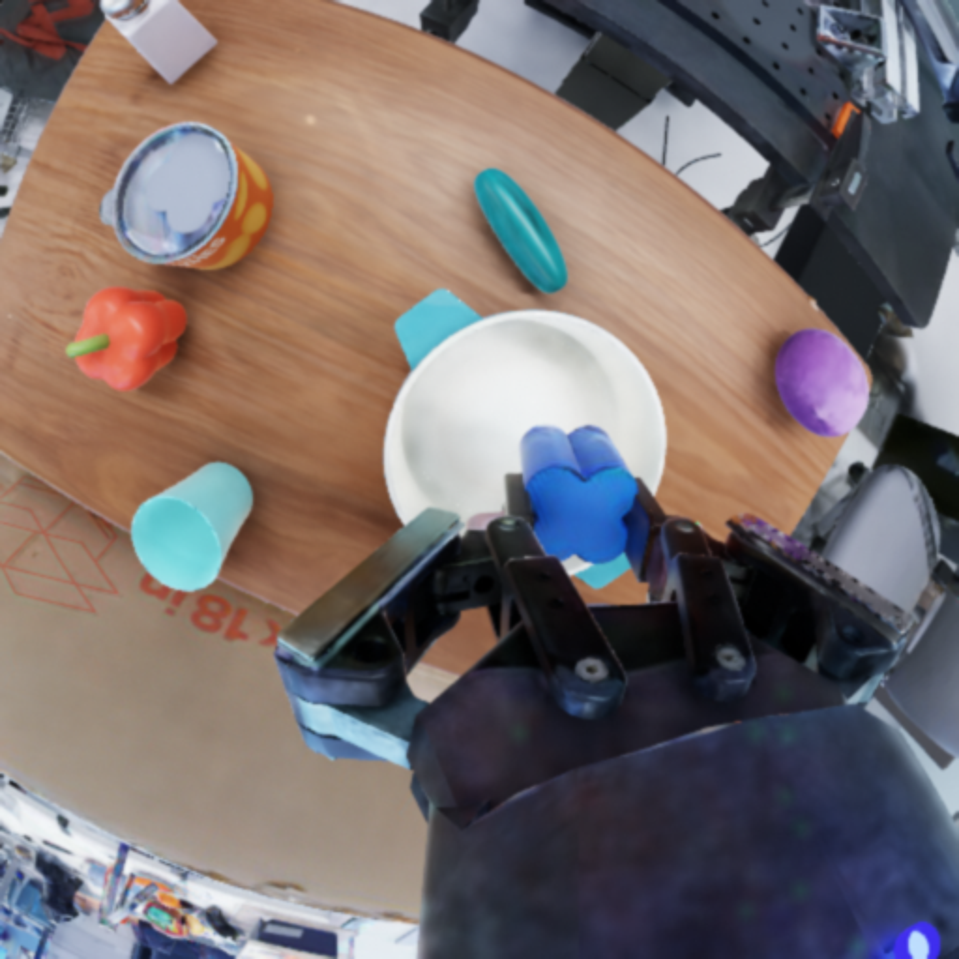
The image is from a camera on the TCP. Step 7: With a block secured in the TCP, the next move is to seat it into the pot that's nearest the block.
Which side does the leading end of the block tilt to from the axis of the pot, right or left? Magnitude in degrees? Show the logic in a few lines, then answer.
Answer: Leading end at x=564, y=468
30 mm back along its center line: x=575, y=503
If it were straight, that would be at x=588, y=496
The difference has a component of 11.9 px left
At about 2.77 px/mm, that's 11.9 / 2.77 = 4.3 mm
Its rear end leans asin(4.3 / 30) = 8° that way, so its leading end points right
=> right, 8 deg
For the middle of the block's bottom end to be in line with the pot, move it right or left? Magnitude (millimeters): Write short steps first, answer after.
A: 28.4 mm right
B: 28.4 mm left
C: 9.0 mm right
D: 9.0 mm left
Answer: Leading end at x=564, y=468, pot at x=534, y=460
Gap along the axis ≈ 14.0 mm
Pushed straight in, it lands at x=555, y=457
Its miss has a component of 20.8 px right
Scale that way ≈ 2.3 px/mm
Offset = 20.8 / 2.3 = 9.0 mm
=> D
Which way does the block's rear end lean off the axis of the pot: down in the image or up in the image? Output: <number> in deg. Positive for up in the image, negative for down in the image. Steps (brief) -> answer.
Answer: Leading end at x=564, y=468
30 mm back along its center line: x=575, y=503
If it were straight, that would be at x=588, y=496
The difference has a component of 7.6 px down in the image
At about 2.72 px/mm, that's 7.6 / 2.72 = 2.8 mm
Its rear end leans asin(2.8 / 30) = 5° that way, so its leading end points up in the image
=> -5
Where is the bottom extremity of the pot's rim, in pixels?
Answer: x=528, y=582
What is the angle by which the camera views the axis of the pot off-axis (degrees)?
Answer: 22 deg
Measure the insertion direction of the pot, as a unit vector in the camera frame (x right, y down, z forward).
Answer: [-0.12, -0.34, 0.93]
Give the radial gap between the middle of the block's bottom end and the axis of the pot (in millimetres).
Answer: 9.1 mm
